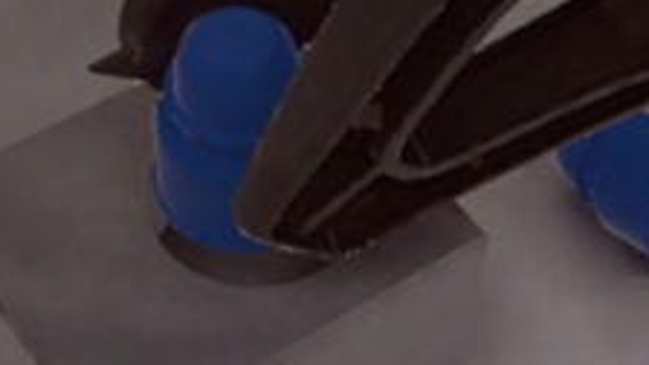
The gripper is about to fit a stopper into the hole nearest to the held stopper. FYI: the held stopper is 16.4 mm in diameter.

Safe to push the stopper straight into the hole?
Yes. It's lined up and straight, so slide it straight in.
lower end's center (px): (242, 181)
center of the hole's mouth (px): (255, 196)
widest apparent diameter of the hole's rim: 221 px
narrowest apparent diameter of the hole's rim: 175 px
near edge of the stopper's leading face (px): (243, 253)
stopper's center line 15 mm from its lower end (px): (238, 76)
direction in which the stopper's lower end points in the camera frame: [-0.10, 0.53, 0.84]
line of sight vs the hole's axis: 37°
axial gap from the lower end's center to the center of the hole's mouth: 4.1 mm
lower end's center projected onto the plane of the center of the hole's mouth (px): (243, 207)
